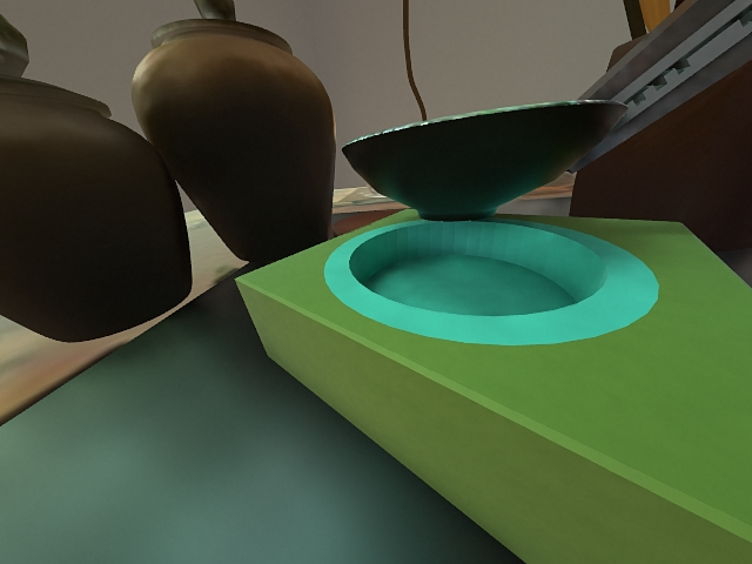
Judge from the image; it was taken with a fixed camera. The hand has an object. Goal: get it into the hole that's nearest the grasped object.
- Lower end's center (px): (455, 214)
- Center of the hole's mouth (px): (457, 249)
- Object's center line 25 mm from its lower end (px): (458, 143)
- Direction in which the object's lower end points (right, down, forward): [0.09, 0.90, 0.42]
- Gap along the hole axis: 5.9 mm
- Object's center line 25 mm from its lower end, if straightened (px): (459, 143)
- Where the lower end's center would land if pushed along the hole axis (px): (454, 228)
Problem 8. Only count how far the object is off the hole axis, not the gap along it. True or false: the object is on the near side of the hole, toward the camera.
False
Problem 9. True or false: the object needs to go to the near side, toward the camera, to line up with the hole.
True
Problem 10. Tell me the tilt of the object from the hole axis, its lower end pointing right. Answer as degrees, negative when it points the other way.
+1
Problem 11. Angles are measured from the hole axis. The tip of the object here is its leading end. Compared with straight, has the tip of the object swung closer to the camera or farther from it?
closer
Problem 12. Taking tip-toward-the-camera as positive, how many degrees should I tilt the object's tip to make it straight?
-3 degrees
